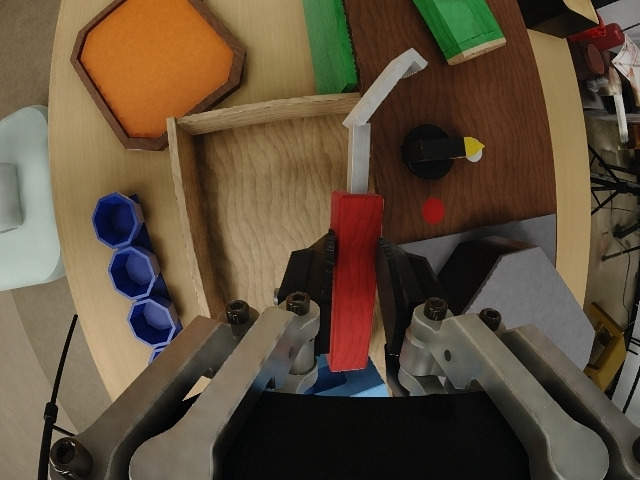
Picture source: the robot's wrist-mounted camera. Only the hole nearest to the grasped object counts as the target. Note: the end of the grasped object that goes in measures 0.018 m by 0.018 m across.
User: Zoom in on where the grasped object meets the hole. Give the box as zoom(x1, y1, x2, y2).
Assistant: zoom(230, 250, 420, 440)
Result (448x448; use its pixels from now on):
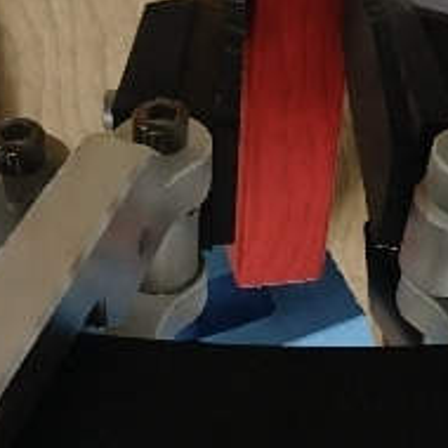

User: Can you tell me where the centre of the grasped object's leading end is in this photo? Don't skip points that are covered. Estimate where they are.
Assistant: (271, 261)

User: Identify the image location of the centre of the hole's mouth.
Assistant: (223, 301)

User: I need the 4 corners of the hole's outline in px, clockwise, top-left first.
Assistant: (173, 291), (259, 262), (278, 313), (182, 344)

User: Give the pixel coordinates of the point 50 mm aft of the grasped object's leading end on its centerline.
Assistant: (288, 41)

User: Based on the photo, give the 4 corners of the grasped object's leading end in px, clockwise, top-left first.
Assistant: (221, 240), (301, 233), (324, 283), (237, 292)

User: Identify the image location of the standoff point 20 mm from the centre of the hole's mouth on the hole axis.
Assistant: (195, 231)

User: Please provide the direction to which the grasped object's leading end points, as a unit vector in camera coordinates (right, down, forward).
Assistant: [-0.03, 0.96, 0.27]

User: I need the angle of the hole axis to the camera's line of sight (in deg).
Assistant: 54 degrees

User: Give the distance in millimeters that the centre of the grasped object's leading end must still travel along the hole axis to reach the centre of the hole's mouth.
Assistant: 9.7 mm

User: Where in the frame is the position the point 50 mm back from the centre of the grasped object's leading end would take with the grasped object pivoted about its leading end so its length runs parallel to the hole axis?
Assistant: (198, 47)

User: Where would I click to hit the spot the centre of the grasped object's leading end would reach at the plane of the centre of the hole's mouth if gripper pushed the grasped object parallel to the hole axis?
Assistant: (283, 295)

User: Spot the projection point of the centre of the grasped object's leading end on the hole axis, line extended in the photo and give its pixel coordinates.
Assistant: (210, 268)

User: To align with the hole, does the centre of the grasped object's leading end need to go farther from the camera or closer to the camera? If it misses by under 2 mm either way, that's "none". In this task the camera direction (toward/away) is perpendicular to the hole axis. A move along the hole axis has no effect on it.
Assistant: Farther

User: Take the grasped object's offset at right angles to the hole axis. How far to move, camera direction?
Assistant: 5.5 mm away from the camera.

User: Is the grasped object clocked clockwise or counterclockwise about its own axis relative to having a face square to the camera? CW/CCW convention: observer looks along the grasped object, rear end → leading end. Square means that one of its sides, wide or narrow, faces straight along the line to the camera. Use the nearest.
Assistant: Counterclockwise

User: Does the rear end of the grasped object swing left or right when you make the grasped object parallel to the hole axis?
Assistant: Left

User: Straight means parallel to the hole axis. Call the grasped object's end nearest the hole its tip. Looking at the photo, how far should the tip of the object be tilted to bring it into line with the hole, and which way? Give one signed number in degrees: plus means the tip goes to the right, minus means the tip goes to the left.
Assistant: 18°

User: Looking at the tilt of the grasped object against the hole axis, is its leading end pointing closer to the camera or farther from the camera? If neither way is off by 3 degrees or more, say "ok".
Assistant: Farther

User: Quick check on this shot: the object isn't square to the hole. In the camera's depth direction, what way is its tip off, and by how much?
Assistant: Away from the camera, 8°

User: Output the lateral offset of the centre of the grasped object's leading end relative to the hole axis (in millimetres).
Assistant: 13.9 mm
